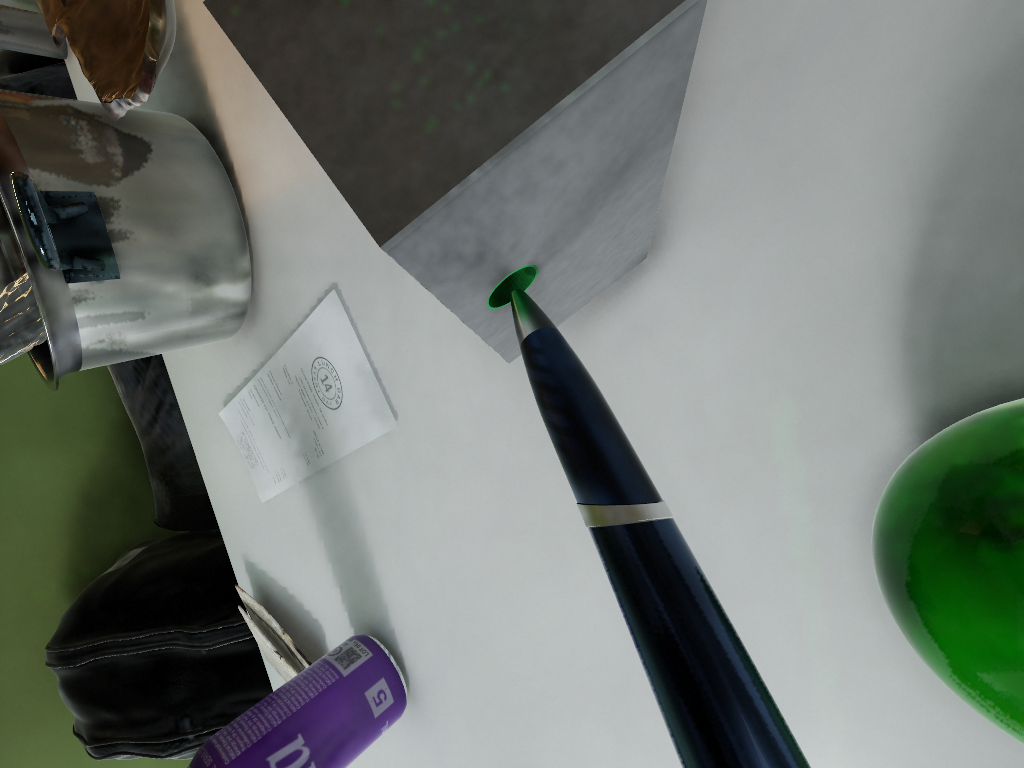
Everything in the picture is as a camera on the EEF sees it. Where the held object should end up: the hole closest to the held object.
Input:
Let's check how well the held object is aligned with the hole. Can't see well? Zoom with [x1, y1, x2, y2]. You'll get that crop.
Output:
[420, 230, 640, 450]
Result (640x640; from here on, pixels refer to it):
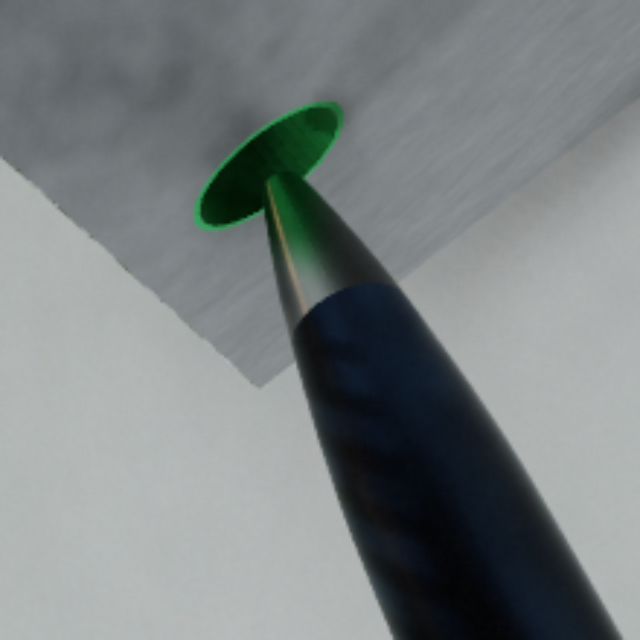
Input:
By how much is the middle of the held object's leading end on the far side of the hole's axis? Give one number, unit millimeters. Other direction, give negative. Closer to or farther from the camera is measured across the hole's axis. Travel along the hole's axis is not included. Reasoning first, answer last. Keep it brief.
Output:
Leading end at (283, 188), hole at (269, 168)
Gap along the axis ≈ 0.9 mm
Pushed straight in, it lands at (275, 178)
Its miss has a component of 11.9 px away from the camera
Scale that way ≈ 5.11 px/mm
Offset = 11.9 / 5.11 = 2.3 mm
Answer: 2.3
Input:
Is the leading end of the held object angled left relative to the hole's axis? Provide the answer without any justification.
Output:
No
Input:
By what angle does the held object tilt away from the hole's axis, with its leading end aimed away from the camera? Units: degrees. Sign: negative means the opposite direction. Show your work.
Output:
If it were straight, the held object would be seen about 70° from end-on
It's seen about 45° from end-on
Its tail end leans 70 - 45 = 25° toward the camera, so its leading end points away from the camera
Answer: 25
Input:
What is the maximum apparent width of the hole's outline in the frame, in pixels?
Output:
172 px
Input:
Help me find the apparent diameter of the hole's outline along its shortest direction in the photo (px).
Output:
63 px
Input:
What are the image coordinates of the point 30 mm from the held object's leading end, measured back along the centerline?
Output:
(441, 514)
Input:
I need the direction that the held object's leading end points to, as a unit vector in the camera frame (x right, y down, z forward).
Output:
[-0.31, -0.76, 0.58]
